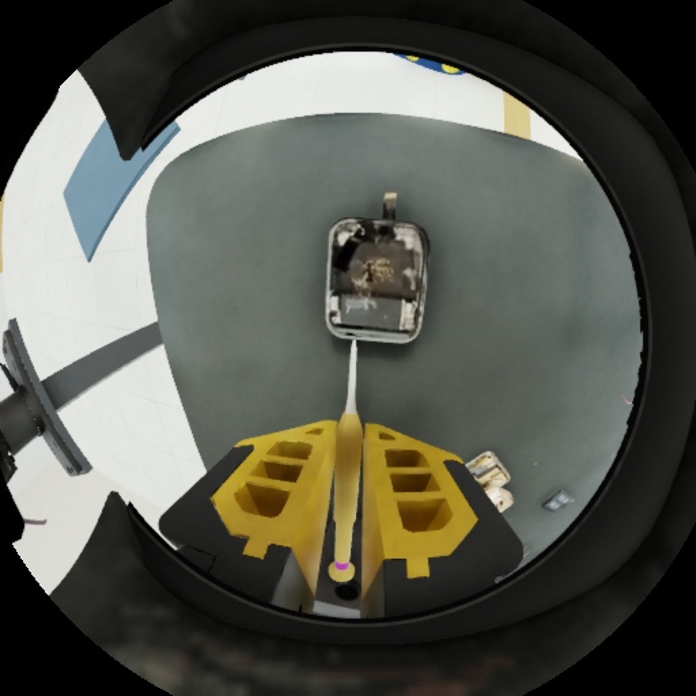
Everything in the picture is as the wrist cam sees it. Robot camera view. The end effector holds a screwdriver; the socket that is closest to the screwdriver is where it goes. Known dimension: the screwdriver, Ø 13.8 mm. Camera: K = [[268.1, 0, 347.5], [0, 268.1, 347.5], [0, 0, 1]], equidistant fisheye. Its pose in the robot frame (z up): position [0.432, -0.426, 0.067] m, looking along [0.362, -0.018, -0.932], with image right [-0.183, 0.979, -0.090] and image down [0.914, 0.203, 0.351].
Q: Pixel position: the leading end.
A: (341, 572)

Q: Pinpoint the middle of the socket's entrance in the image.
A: (348, 589)

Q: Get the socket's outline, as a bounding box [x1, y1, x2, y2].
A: [334, 577, 361, 600]

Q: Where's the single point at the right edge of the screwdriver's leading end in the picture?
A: (353, 575)

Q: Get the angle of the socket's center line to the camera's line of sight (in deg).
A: 18 degrees

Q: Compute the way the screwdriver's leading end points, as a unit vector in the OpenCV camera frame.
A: [-0.04, 0.98, 0.19]

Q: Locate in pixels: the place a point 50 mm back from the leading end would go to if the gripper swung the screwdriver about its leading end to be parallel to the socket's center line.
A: (353, 533)

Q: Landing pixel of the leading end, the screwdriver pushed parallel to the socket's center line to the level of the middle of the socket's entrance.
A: (339, 578)

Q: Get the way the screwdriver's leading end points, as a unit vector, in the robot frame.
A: [0.97, 0.15, 0.17]

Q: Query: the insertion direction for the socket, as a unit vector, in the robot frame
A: [1.00, 0.07, 0.00]

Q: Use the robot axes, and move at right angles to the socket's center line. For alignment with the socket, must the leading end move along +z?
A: yes

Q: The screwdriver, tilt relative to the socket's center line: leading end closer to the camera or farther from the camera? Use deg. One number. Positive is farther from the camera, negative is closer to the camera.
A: -9

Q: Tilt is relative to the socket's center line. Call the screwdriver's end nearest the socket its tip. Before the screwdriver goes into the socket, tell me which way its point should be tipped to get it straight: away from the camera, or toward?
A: Away

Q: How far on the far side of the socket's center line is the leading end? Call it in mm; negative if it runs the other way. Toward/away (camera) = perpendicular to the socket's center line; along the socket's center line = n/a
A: 5.2

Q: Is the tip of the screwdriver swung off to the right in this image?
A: Yes.

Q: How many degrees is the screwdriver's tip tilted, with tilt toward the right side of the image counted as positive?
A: 7°
